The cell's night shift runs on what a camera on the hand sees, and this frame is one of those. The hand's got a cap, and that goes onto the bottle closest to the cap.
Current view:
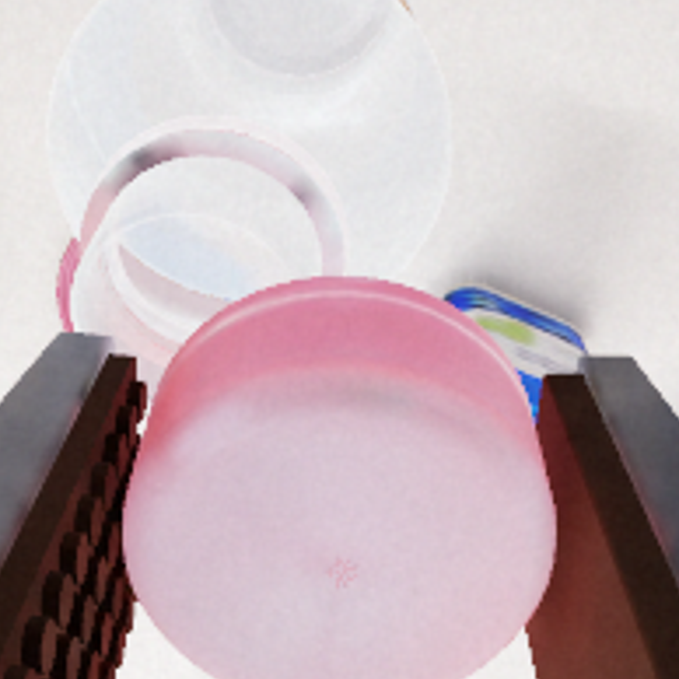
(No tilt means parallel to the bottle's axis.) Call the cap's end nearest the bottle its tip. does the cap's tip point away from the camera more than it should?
yes
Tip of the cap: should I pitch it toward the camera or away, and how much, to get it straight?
Toward, 4°
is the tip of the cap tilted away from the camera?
yes
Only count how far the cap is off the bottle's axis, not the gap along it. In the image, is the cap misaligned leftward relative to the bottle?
No
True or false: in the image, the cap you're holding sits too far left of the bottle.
False
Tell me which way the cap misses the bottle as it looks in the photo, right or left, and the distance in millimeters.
Right, 15.4 millimeters
